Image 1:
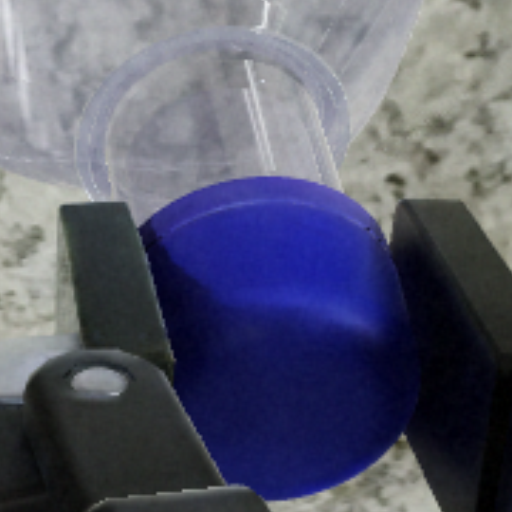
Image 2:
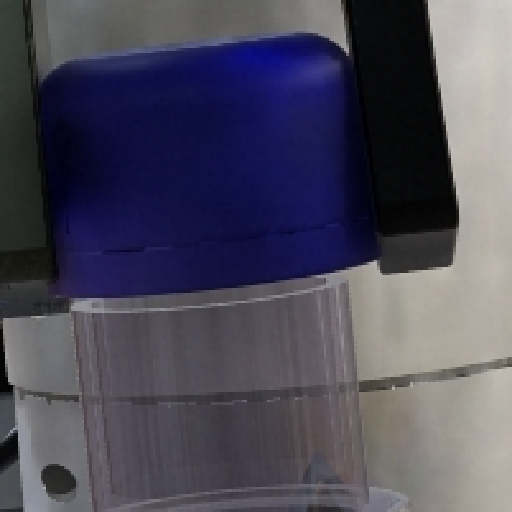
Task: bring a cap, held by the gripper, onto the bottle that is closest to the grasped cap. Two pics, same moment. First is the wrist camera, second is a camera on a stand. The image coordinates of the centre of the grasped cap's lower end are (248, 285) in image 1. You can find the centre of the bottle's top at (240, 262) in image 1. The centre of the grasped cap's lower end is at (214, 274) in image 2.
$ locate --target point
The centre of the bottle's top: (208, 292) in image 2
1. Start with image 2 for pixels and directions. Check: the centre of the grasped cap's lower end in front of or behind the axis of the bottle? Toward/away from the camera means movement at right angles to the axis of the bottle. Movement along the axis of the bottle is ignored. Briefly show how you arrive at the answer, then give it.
Image 2: leading end at (214, 274), bottle at (208, 292)
Image 1: leading end at (248, 285), bottle at (240, 262)
Let g be the gap along the axis, d the offset away from image 2's camera, and s the offset to the right in image 2
s ≈ 0.7 mm
In image 2 it looks 1.6 mm out along the axis: 1.0 g + 0.09 d = 1.6
In image 1 it looks 2.6 mm out along the axis: 0.68 g - 0.71 d + 0.19 s = 2.6
Solving: g = 1.8 mm, d = -1.8 mm
=> In front
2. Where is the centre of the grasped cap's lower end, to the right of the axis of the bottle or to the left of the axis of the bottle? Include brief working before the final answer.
Leading end at (214, 274), bottle at (208, 292)
Gap along the axis ≈ 1.8 mm
Pushed straight on, it lands at (216, 293)
Its miss has a component of 8.2 px to the right
Scale that way ≈ 11.11 px/mm
Offset = 8.2 / 11.11 = 0.7 mm
=> Right
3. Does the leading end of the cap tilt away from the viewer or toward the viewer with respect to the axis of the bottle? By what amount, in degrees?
0 deg
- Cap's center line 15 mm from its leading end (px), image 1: (270, 385)
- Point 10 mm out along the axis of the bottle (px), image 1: (255, 326)
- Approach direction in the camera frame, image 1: [-0.04, -0.68, 0.73]
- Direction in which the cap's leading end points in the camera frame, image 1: [-0.03, -0.68, 0.73]
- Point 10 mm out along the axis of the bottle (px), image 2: (197, 183)
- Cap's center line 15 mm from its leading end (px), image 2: (196, 108)
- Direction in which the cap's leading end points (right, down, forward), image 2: [0.12, 0.99, 0.07]
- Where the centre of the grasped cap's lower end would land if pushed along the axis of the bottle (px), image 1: (245, 274)
